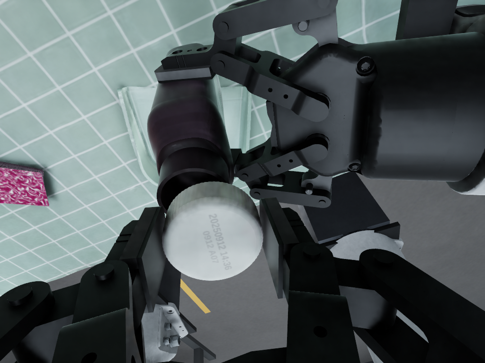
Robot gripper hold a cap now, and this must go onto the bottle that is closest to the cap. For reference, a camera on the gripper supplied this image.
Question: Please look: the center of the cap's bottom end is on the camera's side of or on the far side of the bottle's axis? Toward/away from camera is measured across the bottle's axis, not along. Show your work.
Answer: Leading end at (213, 222), bottle at (194, 197)
Gap along the axis ≈ 12.9 mm
Pushed straight on, it lands at (211, 202)
Its miss has a component of 5.3 px away from the camera
Scale that way ≈ 1.53 px/mm
Offset = 5.3 / 1.53 = 3.5 mm
So: far side
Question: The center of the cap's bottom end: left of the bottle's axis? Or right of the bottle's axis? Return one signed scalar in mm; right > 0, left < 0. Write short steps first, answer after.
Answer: Leading end at (213, 222), bottle at (194, 197)
Gap along the axis ≈ 12.9 mm
Pushed straight on, it lands at (211, 202)
Its miss has a component of 17.2 px right
Scale that way ≈ 2.1 px/mm
Offset = 17.2 / 2.1 = 8.2 mm
So: 8.2
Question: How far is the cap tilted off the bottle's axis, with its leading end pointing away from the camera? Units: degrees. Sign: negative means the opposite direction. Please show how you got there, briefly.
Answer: If it were straight, the cap would be seen about 47° from end-on
It's seen about 34° from end-on
Its rear end leans 47 - 34 = 13° towards the camera, so its leading end points away from the camera
So: 13
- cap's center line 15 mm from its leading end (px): (213, 243)
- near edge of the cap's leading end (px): (213, 180)
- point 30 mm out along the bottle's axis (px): (193, 249)
